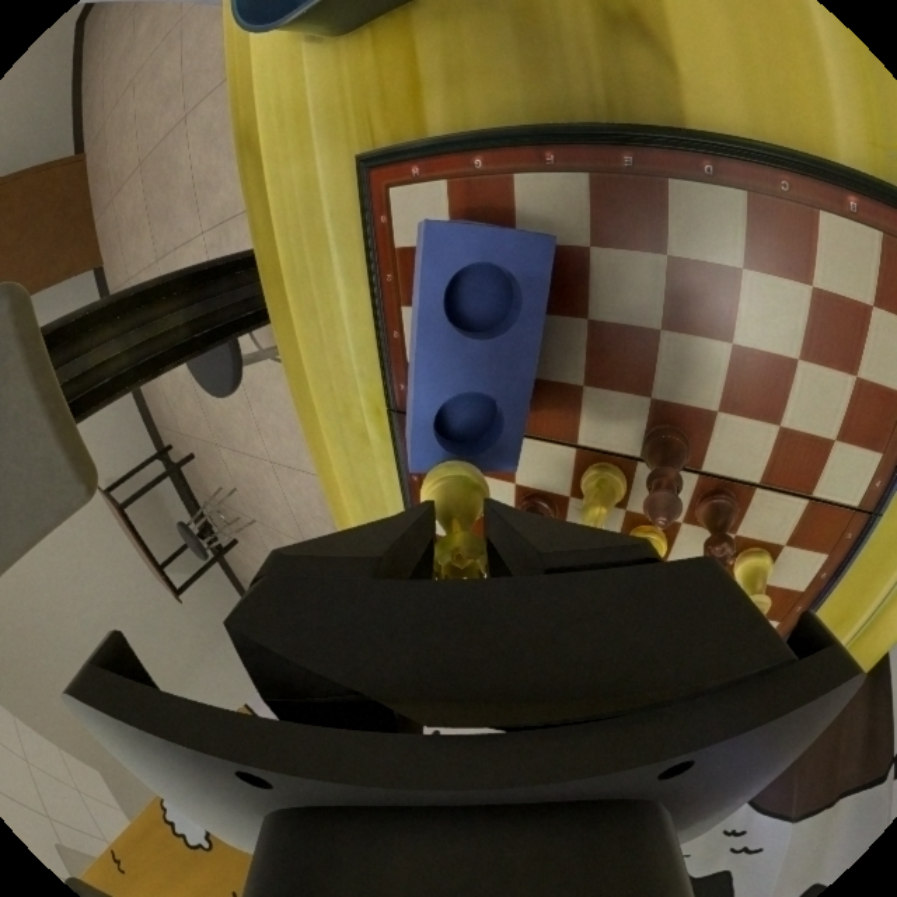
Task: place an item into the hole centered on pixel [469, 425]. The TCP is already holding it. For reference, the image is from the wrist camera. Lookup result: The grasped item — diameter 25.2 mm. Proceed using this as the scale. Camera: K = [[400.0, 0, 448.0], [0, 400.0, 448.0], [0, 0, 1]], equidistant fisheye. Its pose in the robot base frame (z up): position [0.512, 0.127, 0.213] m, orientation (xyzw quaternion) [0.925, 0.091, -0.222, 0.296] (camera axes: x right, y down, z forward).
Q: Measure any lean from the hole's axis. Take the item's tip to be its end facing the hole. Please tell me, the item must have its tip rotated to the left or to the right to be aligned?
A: To the left.

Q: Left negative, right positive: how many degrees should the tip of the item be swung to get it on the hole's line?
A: -6.0°

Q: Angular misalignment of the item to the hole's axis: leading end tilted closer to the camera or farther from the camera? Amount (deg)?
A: 0.9° closer

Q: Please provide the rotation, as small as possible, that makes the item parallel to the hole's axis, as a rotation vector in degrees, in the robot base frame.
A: [-3, 5, 1]

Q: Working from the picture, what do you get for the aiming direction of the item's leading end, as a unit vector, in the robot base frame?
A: [-0.50, -0.06, -0.86]

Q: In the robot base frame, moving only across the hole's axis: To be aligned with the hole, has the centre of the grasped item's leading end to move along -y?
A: No

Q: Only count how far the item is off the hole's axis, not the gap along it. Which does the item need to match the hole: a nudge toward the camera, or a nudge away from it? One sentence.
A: It needs a nudge toward the camera.

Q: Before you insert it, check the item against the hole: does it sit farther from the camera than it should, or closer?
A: Farther

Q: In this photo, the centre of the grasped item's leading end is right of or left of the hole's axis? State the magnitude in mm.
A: 13 mm left

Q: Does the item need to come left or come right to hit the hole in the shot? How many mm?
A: Right, 13 mm

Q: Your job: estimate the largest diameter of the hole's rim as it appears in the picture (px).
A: 72

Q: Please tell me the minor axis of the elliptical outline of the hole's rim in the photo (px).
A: 63

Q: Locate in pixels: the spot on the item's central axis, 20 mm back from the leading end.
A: (457, 521)

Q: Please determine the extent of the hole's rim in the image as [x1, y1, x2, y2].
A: [433, 391, 504, 456]

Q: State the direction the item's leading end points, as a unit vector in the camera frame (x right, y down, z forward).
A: [-0.04, -0.54, 0.84]

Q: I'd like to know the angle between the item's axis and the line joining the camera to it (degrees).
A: 38.0

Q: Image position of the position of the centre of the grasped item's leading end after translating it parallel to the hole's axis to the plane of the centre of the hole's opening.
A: (447, 461)

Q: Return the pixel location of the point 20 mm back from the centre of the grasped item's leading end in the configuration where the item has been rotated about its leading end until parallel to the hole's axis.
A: (463, 519)

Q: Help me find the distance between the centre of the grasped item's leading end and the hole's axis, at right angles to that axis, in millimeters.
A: 18
